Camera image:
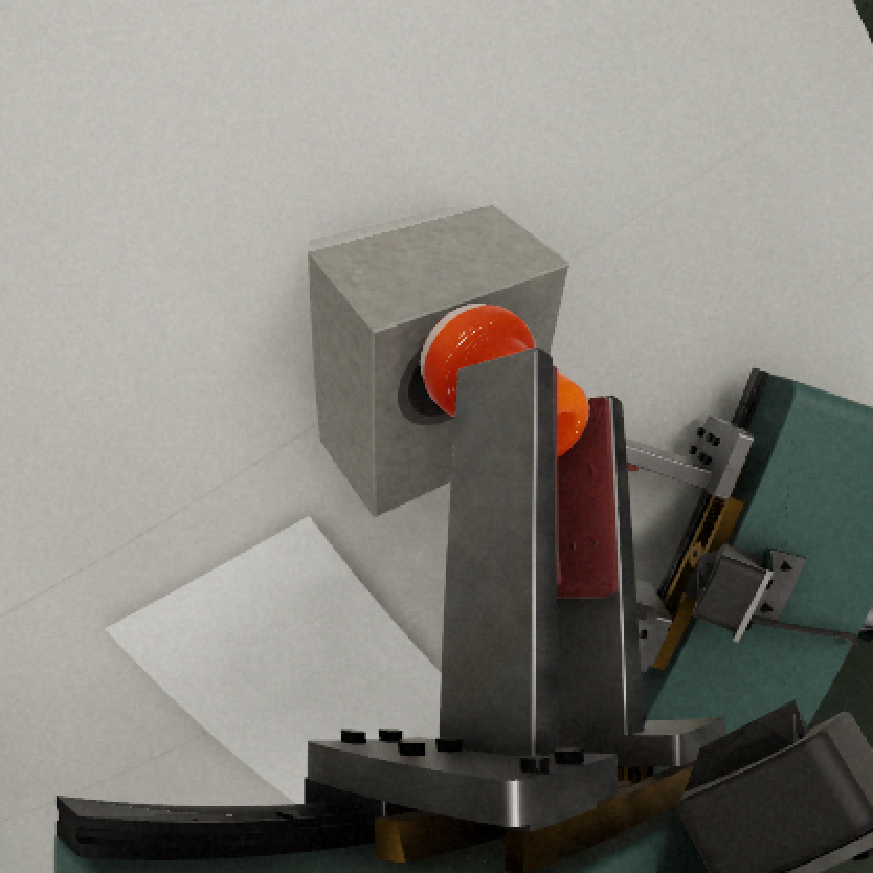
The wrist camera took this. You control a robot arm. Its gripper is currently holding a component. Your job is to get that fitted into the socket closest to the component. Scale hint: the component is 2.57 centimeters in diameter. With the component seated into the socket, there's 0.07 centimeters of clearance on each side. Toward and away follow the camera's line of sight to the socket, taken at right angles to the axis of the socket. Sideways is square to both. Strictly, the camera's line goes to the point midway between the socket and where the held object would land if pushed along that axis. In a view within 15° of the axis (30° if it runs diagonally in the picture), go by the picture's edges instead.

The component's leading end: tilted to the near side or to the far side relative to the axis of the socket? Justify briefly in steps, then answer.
Leading end at (461,346)
30 mm back along its center line: (543,416)
If it were straight, that would be at (548,431)
The difference has a component of 12.4 px to the near side
At about 2.27 px/mm, that's 12.4 / 2.27 = 5.5 mm
Its rear end leans asin(5.5 / 30) = 11° that way, so its leading end points to the far side
=> Far side
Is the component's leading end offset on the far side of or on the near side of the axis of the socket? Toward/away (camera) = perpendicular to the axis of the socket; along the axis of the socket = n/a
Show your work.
Leading end at (461,346), socket at (456,372)
Gap along the axis ≈ 3.6 mm
Pushed straight in, it lands at (452,337)
Its miss has a component of 27.9 px to the near side
Scale that way ≈ 2.53 px/mm
Offset = 27.9 / 2.53 = 11.0 mm
=> Near side
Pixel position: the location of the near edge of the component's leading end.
(435,319)
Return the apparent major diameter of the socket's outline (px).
112
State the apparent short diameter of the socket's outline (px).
65
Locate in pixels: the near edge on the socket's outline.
(431,348)
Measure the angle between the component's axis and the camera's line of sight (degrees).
44
